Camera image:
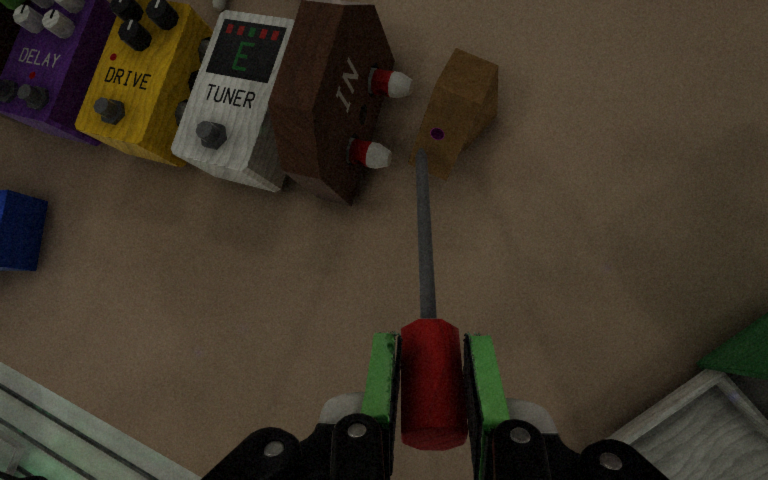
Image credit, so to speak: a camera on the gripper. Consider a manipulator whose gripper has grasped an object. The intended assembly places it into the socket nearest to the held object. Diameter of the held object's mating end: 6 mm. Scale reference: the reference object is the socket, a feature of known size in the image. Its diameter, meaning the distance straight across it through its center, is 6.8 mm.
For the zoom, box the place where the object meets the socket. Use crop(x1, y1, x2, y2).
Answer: crop(370, 100, 470, 200)
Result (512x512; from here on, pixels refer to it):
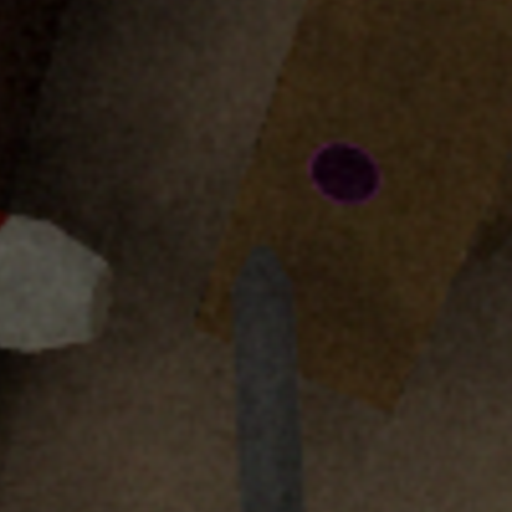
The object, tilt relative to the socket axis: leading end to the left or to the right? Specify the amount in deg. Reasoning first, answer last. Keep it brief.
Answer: Leading end at [261, 252]
30 mm back along its center line: [270, 455]
If it were straight, that would be at [159, 447]
The difference has a component of 101.2 px to the right
At about 10.96 px/mm, that's 101.2 / 10.96 = 9.2 mm
Its rear end leans asin(9.2 / 30) = 18° that way, so its leading end points to the left
So: Left, 18°
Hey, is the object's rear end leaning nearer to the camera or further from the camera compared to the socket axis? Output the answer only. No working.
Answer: Nearer
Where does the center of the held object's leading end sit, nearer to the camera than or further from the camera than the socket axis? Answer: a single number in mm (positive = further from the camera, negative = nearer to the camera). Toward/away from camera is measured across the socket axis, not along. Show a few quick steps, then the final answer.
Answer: Leading end at [261, 252], socket at [344, 173]
Gap along the axis ≈ 8.9 mm
Pushed straight in, it lands at [288, 200]
Its miss has a component of 49.6 px further from the camera
Scale that way ≈ 7.94 px/mm
Offset = 49.6 / 7.94 = 6.2 mm
So: +6.2
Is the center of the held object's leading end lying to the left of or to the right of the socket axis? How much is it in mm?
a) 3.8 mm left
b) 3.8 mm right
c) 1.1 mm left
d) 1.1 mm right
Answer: a
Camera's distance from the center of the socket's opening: 24.8 cm
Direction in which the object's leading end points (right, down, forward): [0.03, -0.74, 0.67]
